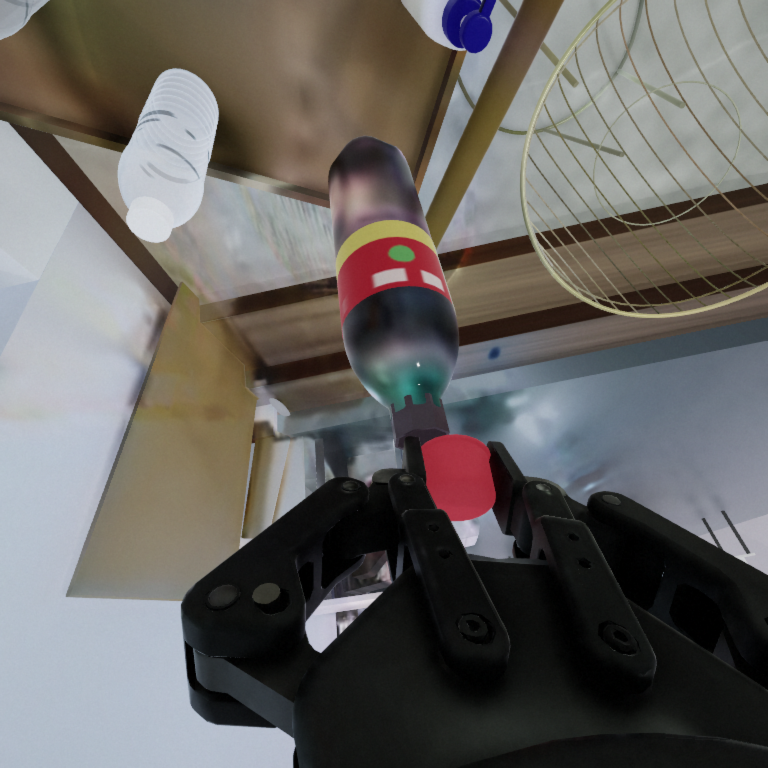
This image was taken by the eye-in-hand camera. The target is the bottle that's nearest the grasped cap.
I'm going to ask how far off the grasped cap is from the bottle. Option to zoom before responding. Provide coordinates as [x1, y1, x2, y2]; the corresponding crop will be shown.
[380, 380, 550, 550]
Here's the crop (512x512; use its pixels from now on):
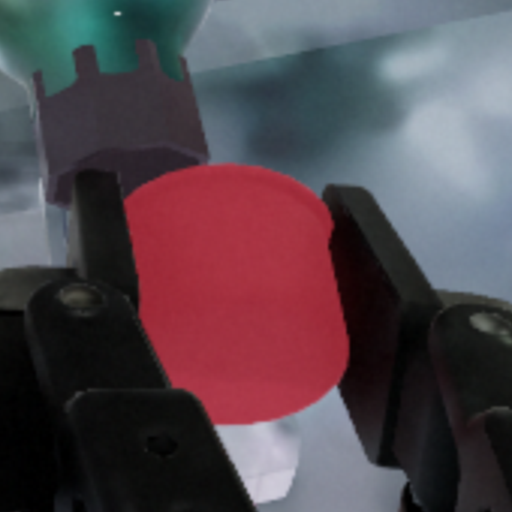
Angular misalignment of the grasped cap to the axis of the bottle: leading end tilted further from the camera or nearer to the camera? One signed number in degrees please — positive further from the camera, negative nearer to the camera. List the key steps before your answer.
If it were straight, the grasped cap would be seen about 71° from end-on
It's seen about 50° from end-on
Its back end leans 71 - 50 = 21° nearer to the camera, so its leading end points further from the camera
So: 21
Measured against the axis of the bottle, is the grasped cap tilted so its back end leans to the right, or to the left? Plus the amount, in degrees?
7° left
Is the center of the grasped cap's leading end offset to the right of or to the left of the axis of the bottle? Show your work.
Leading end at (218, 241), bottle at (125, 181)
Gap along the axis ≈ 11.9 mm
Pushed straight on, it lands at (198, 166)
Its miss has a component of 74.9 px to the right
Scale that way ≈ 6.69 px/mm
Offset = 74.9 / 6.69 = 11.2 mm
So: Right
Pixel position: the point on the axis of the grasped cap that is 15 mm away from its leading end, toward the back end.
(228, 328)
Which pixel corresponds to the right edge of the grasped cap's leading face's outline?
(335, 227)
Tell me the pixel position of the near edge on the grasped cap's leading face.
(207, 162)
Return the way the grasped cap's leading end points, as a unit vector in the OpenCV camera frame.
[0.05, -0.63, 0.78]
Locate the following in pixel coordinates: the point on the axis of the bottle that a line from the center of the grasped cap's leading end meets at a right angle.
(141, 256)
